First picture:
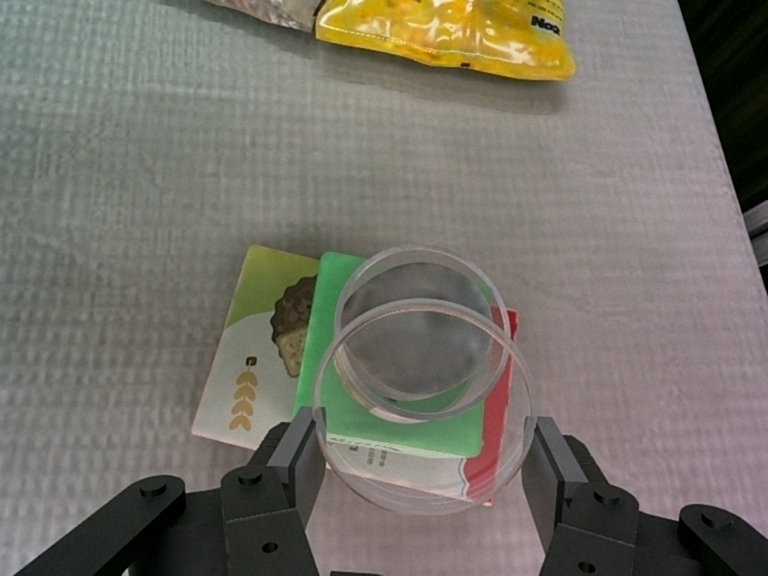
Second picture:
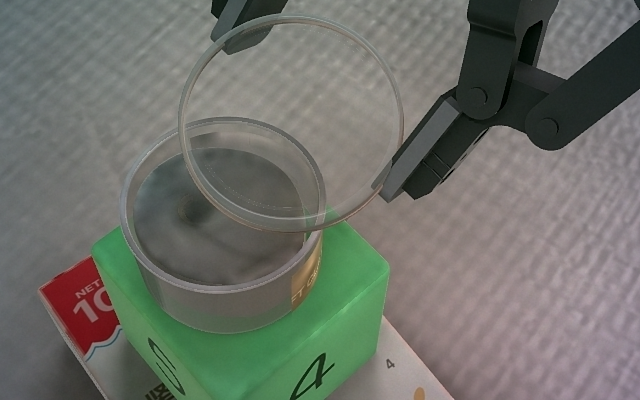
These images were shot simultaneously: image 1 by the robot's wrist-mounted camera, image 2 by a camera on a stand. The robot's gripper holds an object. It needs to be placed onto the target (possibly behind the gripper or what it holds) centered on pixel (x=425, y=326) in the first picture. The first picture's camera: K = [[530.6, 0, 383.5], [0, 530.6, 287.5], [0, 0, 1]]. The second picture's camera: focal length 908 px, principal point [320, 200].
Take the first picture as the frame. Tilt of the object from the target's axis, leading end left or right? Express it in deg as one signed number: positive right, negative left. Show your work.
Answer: Leading end at [422, 400]
10 mm back along its center line: [424, 386]
If it were straight, that would be at [430, 396]
The difference has a component of 6.0 px left
At about 3.62 px/mm, that's 6.0 / 3.62 = 1.7 mm
Its back end leans asin(1.7 / 10) = 10° that way, so its leading end points right
Answer: 10
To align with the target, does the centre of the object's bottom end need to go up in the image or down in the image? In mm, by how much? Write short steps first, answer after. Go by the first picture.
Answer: Leading end at [422, 400], target at [425, 326]
Gap along the axis ≈ 13.1 mm
Pushed straight on, it lands at [413, 405]
Its miss has a component of 78.6 px down in the image
Scale that way ≈ 3.13 px/mm
Offset = 78.6 / 3.13 = 25.1 mm
Answer: up, 25.1 mm
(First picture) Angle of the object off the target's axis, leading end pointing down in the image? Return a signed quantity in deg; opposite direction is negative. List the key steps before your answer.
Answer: Leading end at [422, 400]
10 mm back along its center line: [424, 386]
If it were straight, that would be at [430, 396]
The difference has a component of 10.7 px up in the image
At about 3.74 px/mm, that's 10.7 / 3.74 = 2.9 mm
Its back end leans asin(2.9 / 10) = 17° that way, so its leading end points down in the image
Answer: 17
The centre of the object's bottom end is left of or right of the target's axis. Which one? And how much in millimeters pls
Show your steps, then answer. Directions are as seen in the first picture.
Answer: Leading end at [422, 400], target at [425, 326]
Gap along the axis ≈ 13.1 mm
Pushed straight on, it lands at [413, 405]
Its miss has a component of 13.1 px left
Scale that way ≈ 3.08 px/mm
Offset = 13.1 / 3.08 = 4.3 mm
Answer: left, 4.3 mm
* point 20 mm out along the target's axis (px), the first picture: [440, 310]
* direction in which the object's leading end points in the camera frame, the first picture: [0.03, 0.57, 0.82]
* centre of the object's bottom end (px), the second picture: [291, 124]
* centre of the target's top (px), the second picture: [222, 198]
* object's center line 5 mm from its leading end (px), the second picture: [290, 118]
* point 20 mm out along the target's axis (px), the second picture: [217, 158]
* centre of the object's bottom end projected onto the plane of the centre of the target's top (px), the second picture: [291, 150]
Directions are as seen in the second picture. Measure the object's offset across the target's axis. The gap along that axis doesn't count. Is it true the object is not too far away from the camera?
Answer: No
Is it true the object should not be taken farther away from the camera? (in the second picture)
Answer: Yes
